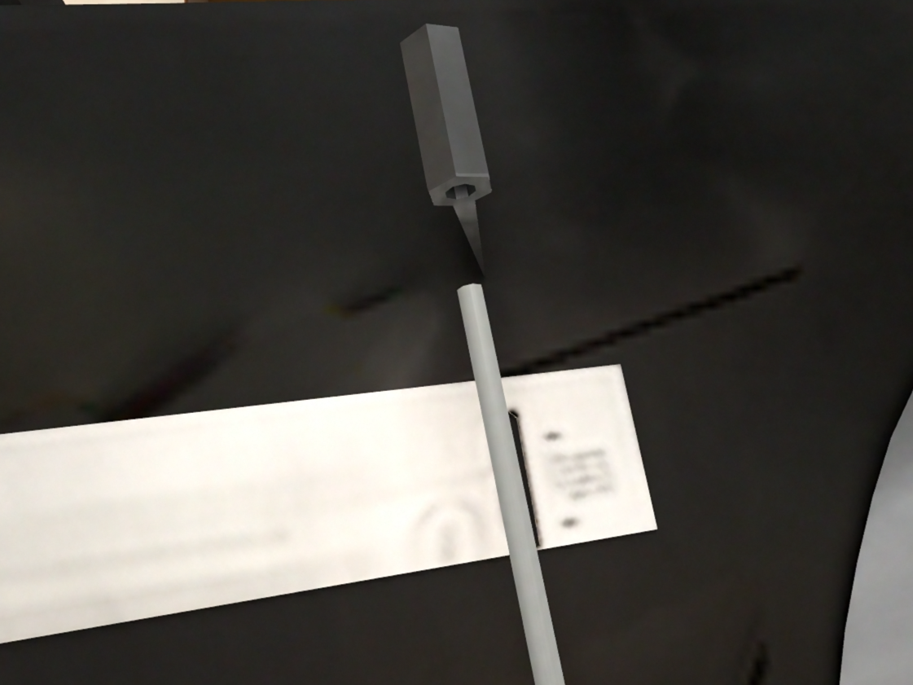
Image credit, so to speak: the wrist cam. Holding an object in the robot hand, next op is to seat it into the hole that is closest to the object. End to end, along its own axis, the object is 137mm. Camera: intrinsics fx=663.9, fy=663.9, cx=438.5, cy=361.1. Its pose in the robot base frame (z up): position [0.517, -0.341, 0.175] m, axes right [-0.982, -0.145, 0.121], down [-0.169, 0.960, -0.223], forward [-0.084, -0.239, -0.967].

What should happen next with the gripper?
Swing the object's tail end 4° further from the camera, pivoting on its leading end. Shift the object 2 mm to the right and 9 mm further from the camera. Then slide it straight in.

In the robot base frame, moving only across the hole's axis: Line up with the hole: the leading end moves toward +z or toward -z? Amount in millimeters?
-z, 9 mm

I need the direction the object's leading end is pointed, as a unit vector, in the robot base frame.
[0.31, -0.95, -0.07]

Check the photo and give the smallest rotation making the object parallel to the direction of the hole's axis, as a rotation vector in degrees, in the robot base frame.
[-4, -1, 1]

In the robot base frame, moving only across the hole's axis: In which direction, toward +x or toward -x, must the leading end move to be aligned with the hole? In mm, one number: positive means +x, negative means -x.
-4

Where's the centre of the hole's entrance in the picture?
x=460, y=191

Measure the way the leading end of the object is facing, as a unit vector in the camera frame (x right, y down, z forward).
[-0.17, -0.95, 0.27]

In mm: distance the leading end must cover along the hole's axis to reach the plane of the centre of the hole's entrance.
23 mm

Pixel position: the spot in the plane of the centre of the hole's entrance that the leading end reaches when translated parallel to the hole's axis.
x=446, y=171

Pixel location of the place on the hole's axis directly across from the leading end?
x=482, y=301

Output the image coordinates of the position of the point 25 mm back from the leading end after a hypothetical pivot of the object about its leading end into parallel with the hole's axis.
x=497, y=429

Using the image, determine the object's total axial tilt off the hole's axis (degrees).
4°
